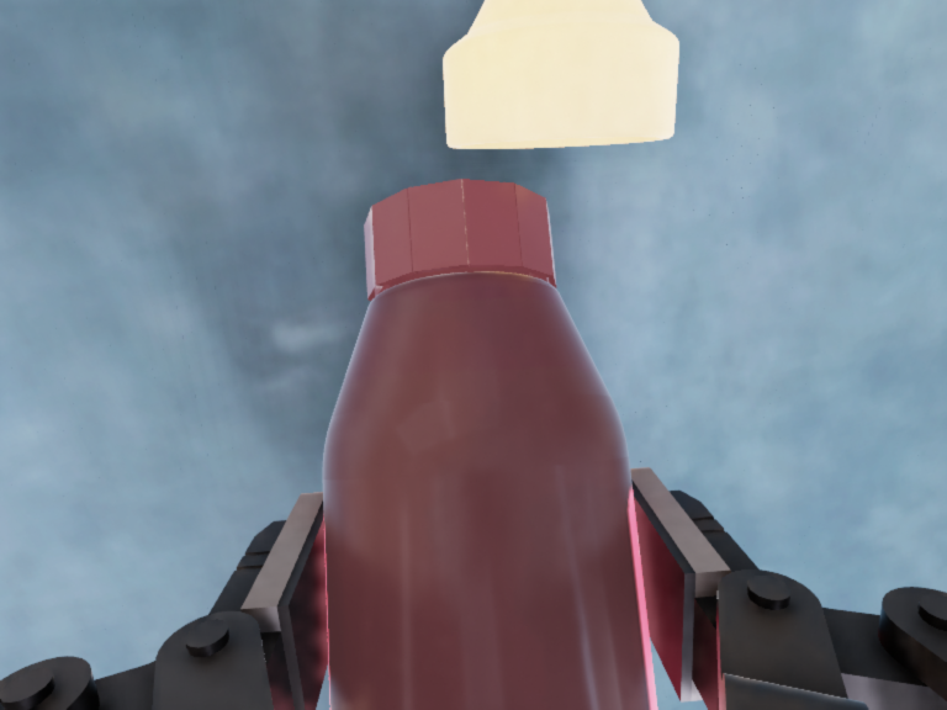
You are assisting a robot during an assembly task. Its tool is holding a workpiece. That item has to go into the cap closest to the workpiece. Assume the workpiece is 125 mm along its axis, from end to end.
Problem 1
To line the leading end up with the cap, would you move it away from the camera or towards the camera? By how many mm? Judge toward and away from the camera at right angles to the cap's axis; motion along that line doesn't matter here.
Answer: Hard to tell from this view: probably between 2.0 mm towards and 9.0 mm away. I'd look again from closer, or from another side.
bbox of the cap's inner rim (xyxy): [460, 136, 660, 148]

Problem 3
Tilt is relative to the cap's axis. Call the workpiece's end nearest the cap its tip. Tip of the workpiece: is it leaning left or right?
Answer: Left.
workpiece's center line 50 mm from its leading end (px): (476, 473)
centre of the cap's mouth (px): (557, 143)
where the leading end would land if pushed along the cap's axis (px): (454, 147)
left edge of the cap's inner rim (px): (458, 147)
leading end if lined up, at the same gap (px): (556, 217)

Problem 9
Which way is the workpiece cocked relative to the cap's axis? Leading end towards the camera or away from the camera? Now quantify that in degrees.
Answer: away, 26°

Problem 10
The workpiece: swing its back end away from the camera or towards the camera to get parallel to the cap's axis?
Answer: away
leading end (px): (457, 221)
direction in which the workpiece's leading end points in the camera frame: [-0.07, -0.98, 0.16]
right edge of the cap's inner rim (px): (658, 139)
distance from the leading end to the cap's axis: 20.0 mm
